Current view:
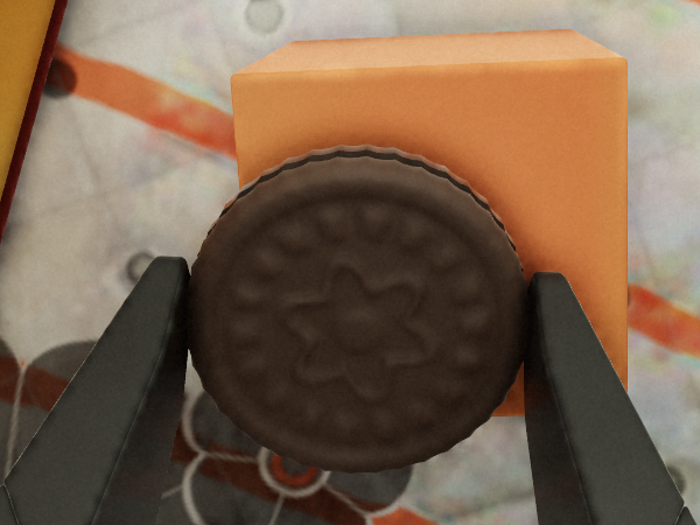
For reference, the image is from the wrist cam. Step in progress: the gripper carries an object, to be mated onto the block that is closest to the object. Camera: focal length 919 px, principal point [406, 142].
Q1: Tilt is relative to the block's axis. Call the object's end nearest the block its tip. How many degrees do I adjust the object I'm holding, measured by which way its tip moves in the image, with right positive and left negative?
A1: 4°

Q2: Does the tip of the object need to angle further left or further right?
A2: Further right

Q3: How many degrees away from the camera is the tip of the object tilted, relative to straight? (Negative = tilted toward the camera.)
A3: -5°

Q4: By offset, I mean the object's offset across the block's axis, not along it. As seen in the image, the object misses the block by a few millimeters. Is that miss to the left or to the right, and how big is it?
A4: To the left, 10 mm

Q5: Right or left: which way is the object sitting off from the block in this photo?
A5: left

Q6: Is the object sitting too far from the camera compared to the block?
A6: Yes
